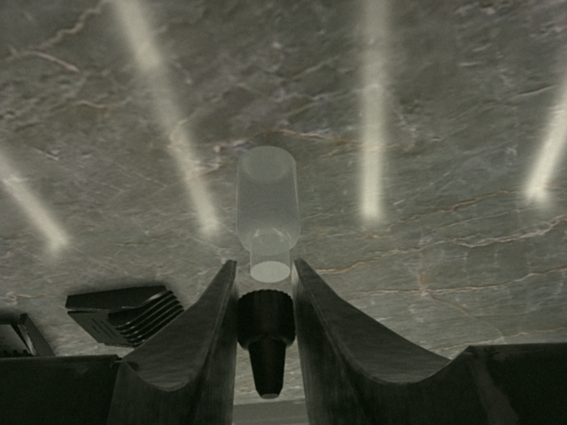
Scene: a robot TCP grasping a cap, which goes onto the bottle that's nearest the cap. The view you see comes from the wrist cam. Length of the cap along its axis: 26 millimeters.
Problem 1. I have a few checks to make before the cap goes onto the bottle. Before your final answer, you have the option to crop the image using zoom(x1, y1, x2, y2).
zoom(150, 215, 360, 425)
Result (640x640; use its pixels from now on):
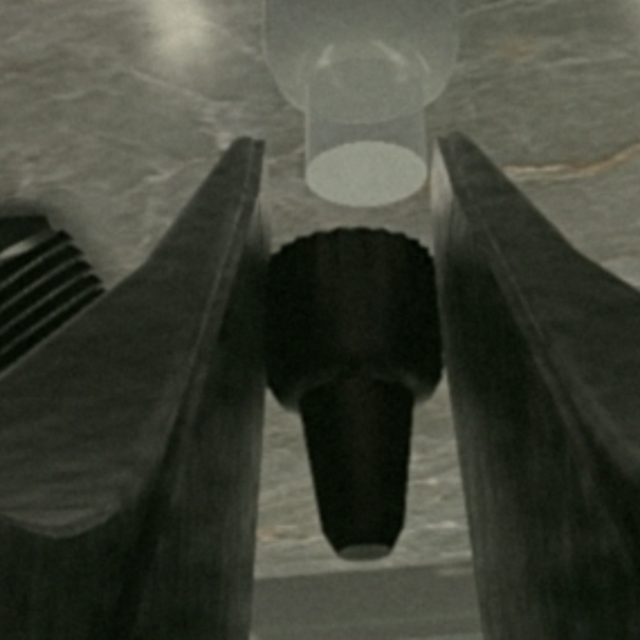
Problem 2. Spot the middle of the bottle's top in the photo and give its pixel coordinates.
[366, 175]
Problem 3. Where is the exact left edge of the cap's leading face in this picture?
[264, 270]
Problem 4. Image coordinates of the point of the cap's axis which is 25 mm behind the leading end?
[364, 547]
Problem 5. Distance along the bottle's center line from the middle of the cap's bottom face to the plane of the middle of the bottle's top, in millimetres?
11.5 mm
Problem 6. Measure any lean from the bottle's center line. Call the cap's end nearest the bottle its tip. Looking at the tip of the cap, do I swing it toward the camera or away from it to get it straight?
Away
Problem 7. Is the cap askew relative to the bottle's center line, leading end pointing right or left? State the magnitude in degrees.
Left, 1.3 deg
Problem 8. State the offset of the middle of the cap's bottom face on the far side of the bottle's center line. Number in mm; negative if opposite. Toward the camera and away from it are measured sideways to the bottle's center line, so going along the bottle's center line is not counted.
-3.4
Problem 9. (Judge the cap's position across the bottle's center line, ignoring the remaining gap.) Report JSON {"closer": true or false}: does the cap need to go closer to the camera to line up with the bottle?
{"closer": false}
